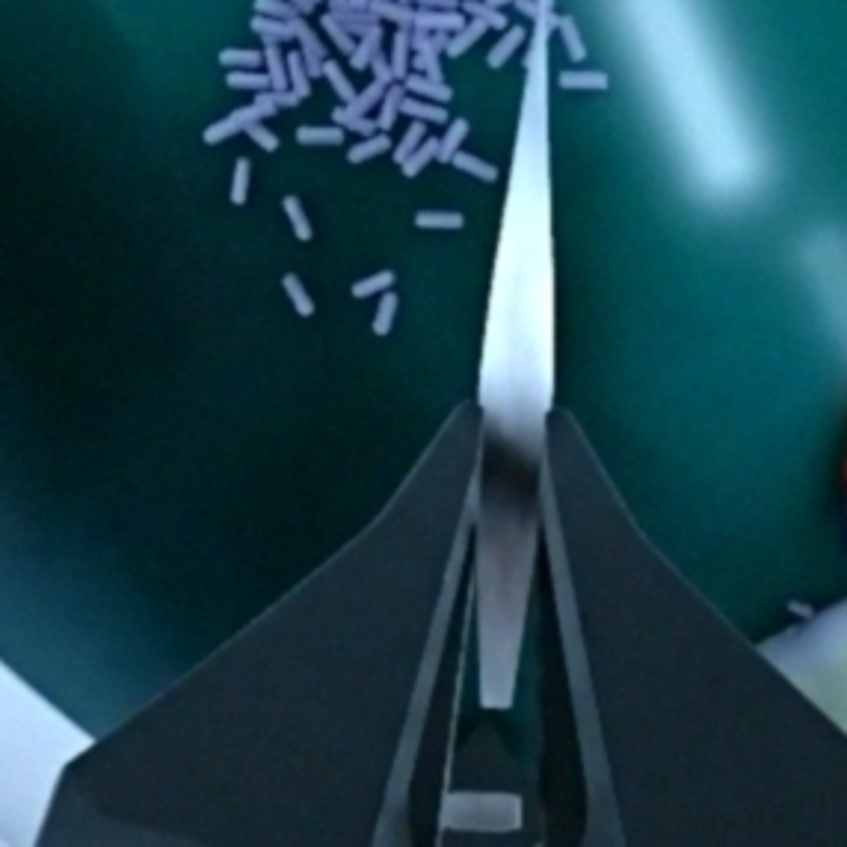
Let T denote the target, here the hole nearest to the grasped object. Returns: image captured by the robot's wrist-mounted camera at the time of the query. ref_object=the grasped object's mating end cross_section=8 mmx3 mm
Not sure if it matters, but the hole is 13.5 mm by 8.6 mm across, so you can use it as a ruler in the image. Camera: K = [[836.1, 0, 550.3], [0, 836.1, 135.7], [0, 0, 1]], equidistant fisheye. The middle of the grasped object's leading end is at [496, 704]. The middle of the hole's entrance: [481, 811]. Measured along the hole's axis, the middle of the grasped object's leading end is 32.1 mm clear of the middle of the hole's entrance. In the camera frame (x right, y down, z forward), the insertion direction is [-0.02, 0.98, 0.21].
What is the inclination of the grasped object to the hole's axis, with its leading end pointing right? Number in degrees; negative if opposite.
-3
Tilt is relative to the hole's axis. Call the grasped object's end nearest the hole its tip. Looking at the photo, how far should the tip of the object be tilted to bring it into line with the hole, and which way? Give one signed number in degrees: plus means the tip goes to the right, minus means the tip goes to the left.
3°
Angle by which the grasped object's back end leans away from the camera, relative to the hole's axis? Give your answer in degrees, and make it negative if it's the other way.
-5
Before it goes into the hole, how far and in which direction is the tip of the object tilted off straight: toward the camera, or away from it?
5° away from the camera
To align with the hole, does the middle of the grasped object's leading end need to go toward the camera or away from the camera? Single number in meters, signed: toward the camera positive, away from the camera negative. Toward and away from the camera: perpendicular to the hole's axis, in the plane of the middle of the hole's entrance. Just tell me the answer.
0.0042
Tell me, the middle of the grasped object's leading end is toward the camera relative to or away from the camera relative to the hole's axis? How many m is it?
away, 0.0042 m
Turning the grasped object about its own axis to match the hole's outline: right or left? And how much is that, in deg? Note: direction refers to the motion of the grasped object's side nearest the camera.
0°
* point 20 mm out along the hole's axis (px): [477, 759]
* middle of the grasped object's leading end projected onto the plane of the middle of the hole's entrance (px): [499, 794]
